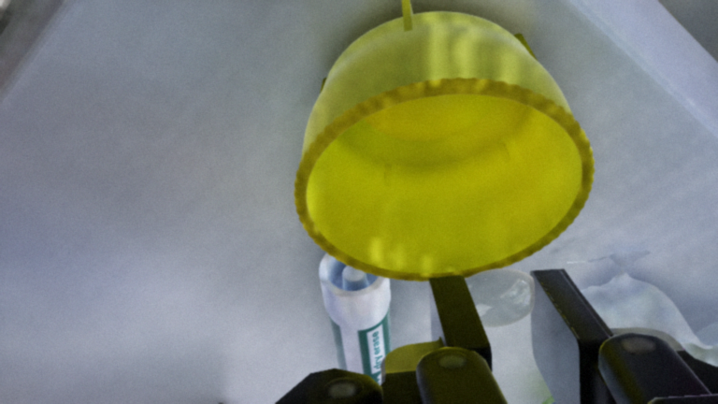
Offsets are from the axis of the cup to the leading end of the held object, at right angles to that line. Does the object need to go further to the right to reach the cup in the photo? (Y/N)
N

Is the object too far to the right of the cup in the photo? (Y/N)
Y

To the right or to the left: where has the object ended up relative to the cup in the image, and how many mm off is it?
To the right, 7.2 mm

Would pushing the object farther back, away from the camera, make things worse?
Yes

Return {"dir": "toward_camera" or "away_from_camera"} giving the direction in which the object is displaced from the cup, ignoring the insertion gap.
{"dir": "away_from_camera"}

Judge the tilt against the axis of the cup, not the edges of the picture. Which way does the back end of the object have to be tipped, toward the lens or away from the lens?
Toward the lens

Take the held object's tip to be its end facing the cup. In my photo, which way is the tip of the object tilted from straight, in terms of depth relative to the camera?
Toward the camera
